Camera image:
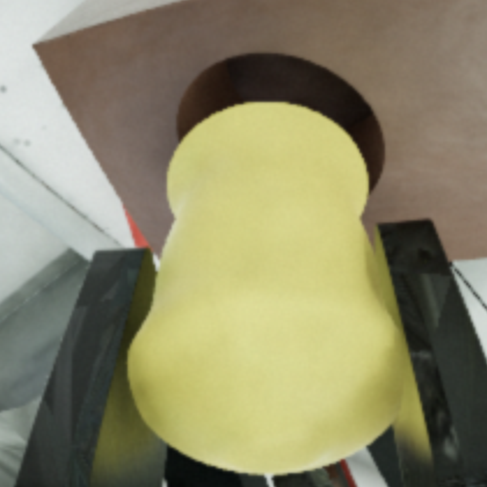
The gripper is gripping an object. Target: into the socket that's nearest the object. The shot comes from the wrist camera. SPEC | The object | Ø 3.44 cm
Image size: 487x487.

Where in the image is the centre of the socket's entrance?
x=277, y=148
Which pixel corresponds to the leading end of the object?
x=267, y=191
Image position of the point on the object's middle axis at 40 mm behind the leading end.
x=269, y=390
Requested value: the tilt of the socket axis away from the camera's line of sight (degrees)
41°
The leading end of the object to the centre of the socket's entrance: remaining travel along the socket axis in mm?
6 mm
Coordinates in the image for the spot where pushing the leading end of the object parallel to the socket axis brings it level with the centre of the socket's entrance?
x=275, y=168
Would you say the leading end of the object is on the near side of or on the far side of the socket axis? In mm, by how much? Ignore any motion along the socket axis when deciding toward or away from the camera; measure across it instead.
far side, 5 mm
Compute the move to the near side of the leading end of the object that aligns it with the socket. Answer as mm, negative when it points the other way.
5
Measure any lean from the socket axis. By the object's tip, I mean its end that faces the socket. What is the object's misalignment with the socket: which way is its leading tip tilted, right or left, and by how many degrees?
Left, 11 degrees
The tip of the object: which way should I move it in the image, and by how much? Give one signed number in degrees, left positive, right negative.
-11°
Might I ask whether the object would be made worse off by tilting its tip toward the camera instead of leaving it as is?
No
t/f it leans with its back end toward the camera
true
